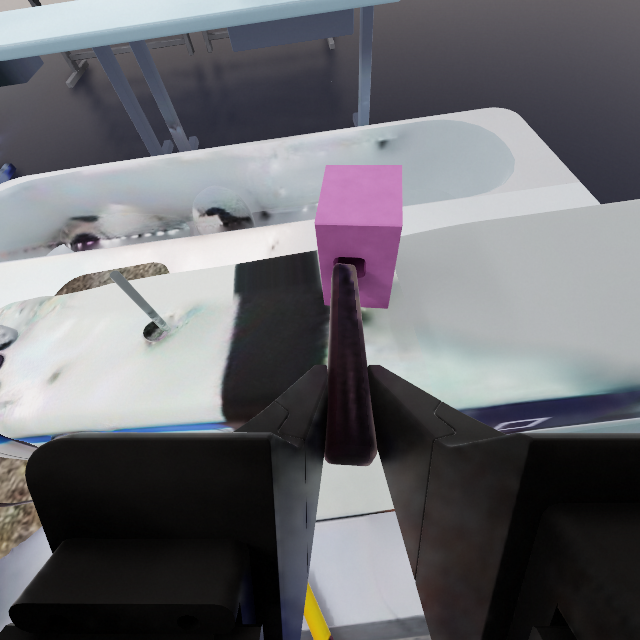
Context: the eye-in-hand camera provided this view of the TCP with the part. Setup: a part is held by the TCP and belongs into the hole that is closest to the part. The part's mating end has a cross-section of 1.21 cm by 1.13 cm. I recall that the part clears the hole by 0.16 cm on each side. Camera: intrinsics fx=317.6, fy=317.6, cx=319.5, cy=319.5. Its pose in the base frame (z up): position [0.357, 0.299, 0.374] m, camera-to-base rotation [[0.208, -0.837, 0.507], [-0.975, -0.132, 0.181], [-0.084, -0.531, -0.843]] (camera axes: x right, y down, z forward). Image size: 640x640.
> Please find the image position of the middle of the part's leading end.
(343, 271)
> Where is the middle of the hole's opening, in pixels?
(349, 267)
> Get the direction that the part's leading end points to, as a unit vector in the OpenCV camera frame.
[0.03, -0.73, 0.68]
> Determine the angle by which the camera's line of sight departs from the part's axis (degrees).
38.3°
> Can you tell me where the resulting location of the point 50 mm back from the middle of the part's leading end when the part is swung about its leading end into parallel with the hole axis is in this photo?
(332, 368)
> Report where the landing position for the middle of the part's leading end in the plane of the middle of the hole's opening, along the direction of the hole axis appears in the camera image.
(343, 267)
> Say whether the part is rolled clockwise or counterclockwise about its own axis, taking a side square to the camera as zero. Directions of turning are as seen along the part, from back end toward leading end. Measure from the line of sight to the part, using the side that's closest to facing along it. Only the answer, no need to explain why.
clockwise
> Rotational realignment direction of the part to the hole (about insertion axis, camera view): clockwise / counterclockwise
counterclockwise
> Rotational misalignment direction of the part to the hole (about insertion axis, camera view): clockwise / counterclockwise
clockwise
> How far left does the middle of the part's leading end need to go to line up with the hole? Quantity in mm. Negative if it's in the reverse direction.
-2.7
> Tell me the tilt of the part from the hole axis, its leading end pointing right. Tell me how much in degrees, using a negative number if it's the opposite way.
-5.5
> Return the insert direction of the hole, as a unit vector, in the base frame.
[1.00, 0.08, 0.00]
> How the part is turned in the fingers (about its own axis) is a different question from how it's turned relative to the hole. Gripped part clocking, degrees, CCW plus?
-5.7°
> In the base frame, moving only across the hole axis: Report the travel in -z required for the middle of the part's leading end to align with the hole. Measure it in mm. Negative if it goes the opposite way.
-0.1
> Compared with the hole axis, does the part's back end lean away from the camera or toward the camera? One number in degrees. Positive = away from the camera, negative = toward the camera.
-11.4
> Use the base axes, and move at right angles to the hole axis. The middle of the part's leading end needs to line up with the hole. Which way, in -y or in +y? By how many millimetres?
-y, 2.7 mm
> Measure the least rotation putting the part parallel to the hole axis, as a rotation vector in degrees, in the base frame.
[1, -11, -7]
